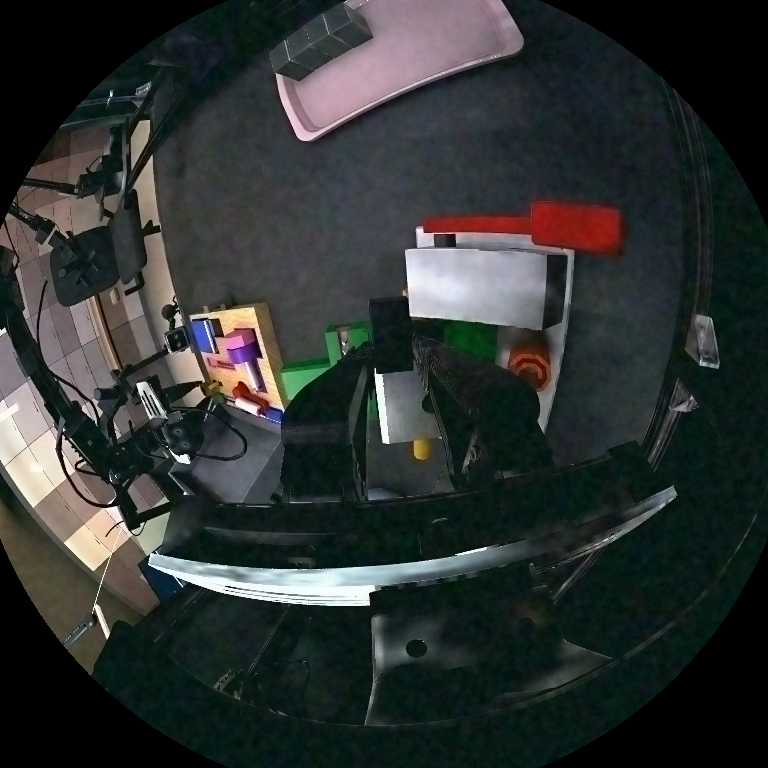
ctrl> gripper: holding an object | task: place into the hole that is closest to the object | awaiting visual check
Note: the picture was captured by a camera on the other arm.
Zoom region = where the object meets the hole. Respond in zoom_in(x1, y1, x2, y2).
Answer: zoom_in(140, 330, 240, 430)
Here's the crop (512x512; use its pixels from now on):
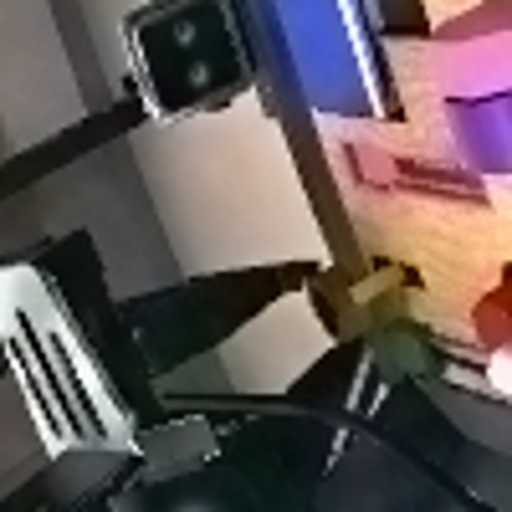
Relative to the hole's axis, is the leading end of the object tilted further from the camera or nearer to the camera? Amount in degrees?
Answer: 1.9 deg nearer
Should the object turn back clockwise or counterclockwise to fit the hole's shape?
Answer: clockwise
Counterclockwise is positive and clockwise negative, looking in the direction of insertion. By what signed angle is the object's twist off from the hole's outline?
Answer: +17.8°
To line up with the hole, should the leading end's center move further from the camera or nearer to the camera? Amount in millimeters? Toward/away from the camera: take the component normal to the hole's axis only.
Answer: Unclear from this view: somewhere between 14 mm nearer and 8 mm further. A closer look or another angle would help.
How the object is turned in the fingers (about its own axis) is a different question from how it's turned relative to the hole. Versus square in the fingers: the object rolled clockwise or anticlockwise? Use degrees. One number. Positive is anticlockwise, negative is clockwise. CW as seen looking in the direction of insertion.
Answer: 12.3
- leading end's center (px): (387, 275)
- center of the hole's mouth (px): (397, 272)
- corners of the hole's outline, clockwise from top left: (369, 254), (417, 267), (427, 291), (378, 277)
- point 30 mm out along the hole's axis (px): (332, 312)
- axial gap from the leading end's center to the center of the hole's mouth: 2 mm
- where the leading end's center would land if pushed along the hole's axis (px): (391, 273)
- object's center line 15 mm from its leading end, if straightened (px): (355, 295)
